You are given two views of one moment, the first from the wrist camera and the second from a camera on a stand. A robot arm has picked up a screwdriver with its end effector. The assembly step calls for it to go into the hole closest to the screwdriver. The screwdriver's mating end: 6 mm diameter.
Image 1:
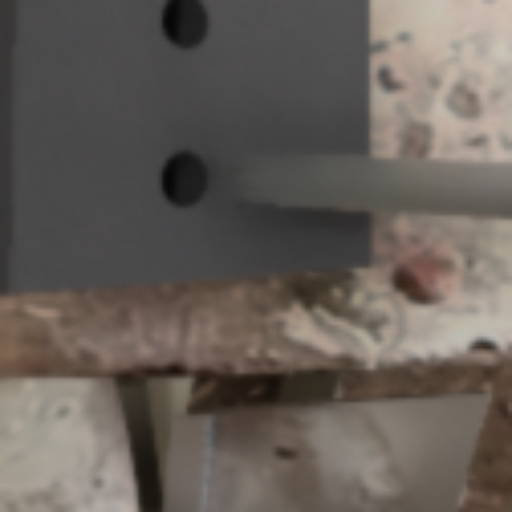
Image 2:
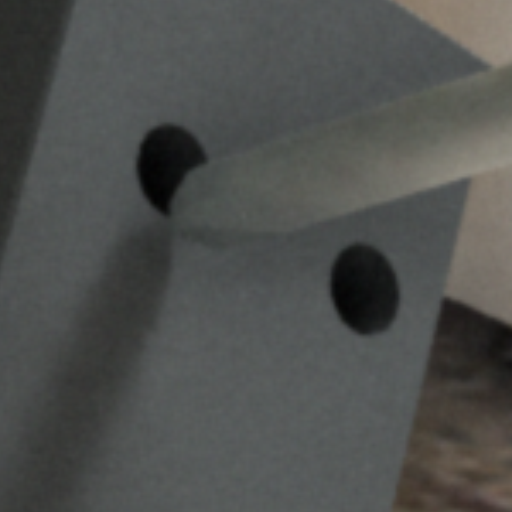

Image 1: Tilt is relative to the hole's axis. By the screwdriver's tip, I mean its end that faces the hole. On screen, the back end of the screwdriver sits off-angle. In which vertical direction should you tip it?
Up
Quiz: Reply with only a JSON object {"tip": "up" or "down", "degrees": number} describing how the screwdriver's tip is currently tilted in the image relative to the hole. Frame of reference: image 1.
{"tip": "up", "degrees": 4}
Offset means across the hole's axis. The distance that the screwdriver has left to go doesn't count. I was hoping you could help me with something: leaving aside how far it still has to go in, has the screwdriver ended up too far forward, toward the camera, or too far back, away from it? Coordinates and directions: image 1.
back
